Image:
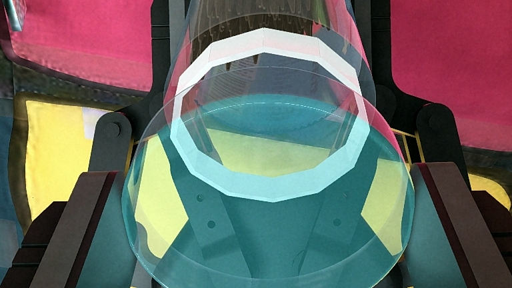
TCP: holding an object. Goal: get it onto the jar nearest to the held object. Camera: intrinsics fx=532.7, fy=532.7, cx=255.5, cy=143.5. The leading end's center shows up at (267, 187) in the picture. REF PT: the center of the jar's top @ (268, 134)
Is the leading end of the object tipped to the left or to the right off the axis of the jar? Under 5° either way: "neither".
neither

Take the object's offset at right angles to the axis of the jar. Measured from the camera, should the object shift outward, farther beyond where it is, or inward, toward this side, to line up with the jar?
Outward

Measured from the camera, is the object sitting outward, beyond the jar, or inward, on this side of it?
Inward

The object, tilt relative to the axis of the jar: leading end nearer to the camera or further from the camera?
further

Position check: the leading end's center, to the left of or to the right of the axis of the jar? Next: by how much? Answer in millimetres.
0 mm

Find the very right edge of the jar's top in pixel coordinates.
(368, 134)

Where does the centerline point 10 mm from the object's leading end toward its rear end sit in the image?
(267, 220)

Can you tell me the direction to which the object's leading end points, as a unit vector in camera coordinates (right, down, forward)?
[0.01, -0.55, 0.84]

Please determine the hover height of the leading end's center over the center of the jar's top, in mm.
23 mm

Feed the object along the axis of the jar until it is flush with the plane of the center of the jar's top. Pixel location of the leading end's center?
(267, 119)

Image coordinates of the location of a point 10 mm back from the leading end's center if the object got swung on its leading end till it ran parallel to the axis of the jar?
(267, 224)
